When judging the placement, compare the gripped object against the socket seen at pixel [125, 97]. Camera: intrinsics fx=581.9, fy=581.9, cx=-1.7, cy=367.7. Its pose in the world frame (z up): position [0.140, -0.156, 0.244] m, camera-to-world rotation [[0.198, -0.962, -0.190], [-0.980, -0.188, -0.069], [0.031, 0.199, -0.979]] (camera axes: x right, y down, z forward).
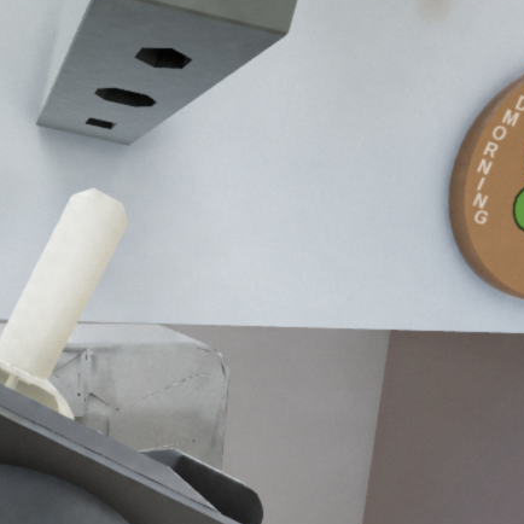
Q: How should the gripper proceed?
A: Swing the gripped object's back end 14° to the right and 6° away from the viewer, pivoting on its leading end. Shift the gripped object 0.9 mm to the left and 16.7 mm away from the viewer. Then slide it straight in.
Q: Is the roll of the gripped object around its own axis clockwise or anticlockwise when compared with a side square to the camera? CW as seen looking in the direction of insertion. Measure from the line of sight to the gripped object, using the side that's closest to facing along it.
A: Clockwise
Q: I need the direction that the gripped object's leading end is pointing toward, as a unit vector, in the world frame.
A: [0.96, -0.27, -0.06]
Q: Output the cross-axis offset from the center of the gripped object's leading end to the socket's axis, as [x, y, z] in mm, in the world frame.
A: [0.0, -2.1, -16.6]
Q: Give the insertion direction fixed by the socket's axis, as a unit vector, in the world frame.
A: [1.00, 0.00, 0.00]
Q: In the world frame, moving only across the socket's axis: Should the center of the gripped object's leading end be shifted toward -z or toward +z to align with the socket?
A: -z
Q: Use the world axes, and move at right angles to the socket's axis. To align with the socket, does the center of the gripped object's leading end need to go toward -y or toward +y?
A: -y
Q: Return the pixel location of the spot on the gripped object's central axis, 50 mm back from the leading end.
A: (24, 357)
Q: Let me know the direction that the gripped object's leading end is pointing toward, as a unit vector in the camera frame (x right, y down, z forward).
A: [0.45, -0.89, -0.10]
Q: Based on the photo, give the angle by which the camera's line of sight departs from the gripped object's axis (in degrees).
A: 77°
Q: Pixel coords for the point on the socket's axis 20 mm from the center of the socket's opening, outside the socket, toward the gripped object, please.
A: (109, 167)
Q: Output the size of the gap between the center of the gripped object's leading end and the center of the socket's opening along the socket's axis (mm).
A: 30.7 mm
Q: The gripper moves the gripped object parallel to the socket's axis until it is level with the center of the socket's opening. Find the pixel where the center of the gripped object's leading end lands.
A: (132, 80)
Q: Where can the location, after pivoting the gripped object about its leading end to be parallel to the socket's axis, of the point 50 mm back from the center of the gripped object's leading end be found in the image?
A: (66, 370)
